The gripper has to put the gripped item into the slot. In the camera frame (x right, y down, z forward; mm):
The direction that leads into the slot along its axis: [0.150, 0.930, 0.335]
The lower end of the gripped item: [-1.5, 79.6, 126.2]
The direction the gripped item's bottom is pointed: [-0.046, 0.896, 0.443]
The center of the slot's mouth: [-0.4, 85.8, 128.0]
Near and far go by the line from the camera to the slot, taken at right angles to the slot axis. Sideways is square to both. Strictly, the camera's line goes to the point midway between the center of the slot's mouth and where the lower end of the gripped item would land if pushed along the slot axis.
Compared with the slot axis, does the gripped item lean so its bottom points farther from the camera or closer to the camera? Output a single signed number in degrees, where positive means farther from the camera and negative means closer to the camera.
+9
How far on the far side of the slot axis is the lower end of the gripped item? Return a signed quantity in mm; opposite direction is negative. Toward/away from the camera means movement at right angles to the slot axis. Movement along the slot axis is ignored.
+0.4
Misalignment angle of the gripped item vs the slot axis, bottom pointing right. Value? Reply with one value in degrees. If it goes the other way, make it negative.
-10
